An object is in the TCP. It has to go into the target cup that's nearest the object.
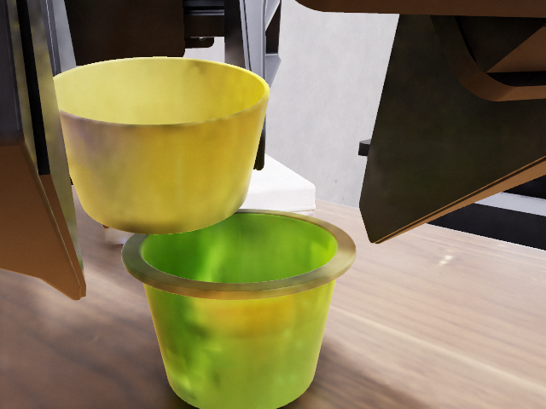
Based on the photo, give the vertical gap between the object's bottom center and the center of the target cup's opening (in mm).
9.8
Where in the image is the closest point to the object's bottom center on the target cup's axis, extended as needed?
[239, 202]
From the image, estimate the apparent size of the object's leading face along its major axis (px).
168
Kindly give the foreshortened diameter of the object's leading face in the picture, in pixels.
80
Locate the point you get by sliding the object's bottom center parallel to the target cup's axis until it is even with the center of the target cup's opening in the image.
[168, 225]
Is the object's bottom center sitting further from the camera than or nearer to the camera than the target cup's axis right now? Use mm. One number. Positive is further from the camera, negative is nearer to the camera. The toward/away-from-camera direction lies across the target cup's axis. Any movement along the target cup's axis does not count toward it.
14.0
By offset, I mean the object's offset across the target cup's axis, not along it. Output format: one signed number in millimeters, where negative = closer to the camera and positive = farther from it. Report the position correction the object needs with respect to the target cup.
-14.0
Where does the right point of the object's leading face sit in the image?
[248, 188]
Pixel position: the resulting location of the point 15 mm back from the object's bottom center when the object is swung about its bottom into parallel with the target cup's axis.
[163, 132]
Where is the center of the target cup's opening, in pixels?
[240, 240]
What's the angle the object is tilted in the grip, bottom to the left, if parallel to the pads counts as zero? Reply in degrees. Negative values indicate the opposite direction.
1
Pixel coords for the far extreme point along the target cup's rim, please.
[233, 212]
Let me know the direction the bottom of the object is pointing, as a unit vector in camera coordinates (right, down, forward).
[-0.05, 0.86, 0.51]
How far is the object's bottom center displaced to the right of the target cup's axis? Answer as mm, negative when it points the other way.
-18.1
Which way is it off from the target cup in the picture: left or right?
Left
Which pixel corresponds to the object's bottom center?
[166, 190]
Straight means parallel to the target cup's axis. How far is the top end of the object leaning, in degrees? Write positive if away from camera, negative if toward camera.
-14°
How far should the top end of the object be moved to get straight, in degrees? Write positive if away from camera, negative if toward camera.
+14°
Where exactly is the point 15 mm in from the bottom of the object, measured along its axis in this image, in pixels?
[162, 136]
